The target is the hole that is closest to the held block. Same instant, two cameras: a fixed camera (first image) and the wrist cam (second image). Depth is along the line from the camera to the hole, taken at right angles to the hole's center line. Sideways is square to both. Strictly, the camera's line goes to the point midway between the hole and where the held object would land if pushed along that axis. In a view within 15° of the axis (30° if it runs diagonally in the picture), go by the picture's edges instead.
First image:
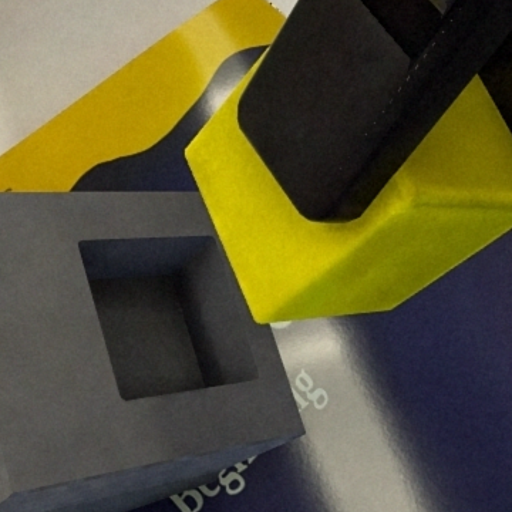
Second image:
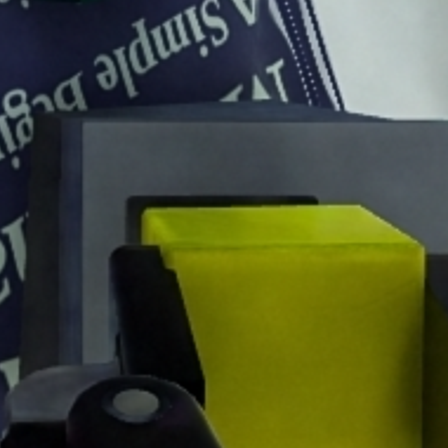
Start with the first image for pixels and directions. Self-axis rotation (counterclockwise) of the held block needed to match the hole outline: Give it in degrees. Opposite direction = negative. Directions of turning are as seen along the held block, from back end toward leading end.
-1
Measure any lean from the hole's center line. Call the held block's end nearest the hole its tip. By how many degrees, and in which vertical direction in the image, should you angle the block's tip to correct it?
3° up
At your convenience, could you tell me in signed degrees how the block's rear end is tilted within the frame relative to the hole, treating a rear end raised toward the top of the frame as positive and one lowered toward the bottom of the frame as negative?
+3°
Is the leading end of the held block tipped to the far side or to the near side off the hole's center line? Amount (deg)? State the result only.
6 deg to the near side
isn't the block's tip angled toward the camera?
yes
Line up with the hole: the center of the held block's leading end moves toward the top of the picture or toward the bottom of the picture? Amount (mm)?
2.2 mm up
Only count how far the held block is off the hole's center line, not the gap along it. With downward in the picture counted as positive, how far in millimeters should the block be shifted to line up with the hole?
-2.2 mm
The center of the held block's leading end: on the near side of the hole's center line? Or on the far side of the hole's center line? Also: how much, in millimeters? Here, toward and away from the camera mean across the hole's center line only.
2.2 mm to the far side
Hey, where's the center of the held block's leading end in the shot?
(288, 234)
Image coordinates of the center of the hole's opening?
(171, 311)
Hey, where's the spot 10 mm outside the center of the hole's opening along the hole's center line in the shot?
(198, 289)
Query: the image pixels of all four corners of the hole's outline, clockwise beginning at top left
(76, 240), (213, 235), (260, 379), (121, 401)
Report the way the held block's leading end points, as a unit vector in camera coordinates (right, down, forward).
[-0.48, 0.42, 0.77]
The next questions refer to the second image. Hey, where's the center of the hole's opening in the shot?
(223, 293)
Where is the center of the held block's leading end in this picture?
(252, 315)
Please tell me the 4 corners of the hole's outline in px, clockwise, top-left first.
(125, 195), (318, 194), (319, 390), (125, 394)
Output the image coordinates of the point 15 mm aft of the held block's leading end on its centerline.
(273, 343)
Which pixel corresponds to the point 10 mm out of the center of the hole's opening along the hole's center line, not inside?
(237, 301)
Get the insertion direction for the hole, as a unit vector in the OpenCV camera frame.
[-0.12, 0.05, 0.99]
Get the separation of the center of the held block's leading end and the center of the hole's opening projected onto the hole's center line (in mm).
31.9
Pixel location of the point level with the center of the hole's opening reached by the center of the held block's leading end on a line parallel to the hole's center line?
(204, 287)
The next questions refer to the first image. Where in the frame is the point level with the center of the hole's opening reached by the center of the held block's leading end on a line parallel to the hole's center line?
(185, 315)
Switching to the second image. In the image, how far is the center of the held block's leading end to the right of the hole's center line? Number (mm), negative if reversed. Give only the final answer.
-3.0
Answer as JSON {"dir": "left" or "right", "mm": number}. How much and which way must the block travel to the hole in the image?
{"dir": "right", "mm": 3.0}
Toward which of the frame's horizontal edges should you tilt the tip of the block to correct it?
Toward the bottom edge
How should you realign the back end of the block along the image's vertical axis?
Tilt it up
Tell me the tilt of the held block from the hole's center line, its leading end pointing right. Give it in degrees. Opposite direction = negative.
4
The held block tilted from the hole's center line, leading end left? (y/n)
no
